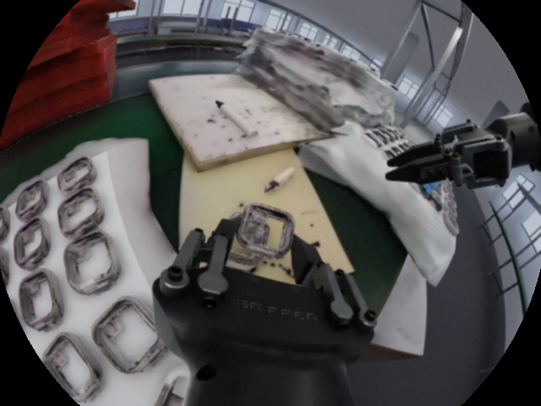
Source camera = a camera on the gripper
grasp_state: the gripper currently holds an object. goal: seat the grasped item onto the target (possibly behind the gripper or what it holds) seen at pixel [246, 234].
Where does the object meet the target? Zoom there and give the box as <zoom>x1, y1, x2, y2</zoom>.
<zoom>180, 160, 330, 310</zoom>
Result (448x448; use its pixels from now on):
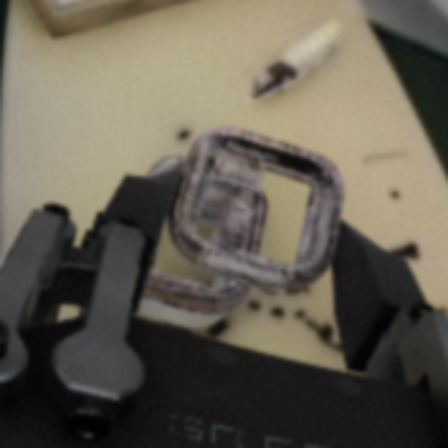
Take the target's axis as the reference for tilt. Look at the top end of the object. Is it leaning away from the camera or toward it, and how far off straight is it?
Toward the camera, 11.0 degrees
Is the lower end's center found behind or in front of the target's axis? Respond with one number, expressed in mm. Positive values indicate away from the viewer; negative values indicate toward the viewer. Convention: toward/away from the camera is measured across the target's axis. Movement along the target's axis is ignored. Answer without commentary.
6.0
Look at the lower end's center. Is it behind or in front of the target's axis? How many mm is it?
Behind, 6.0 mm
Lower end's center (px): (254, 212)
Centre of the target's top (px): (199, 222)
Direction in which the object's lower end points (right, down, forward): [-0.25, 0.47, 0.85]
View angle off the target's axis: 31.5°
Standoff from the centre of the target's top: 9.4 mm
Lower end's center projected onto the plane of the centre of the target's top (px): (246, 227)
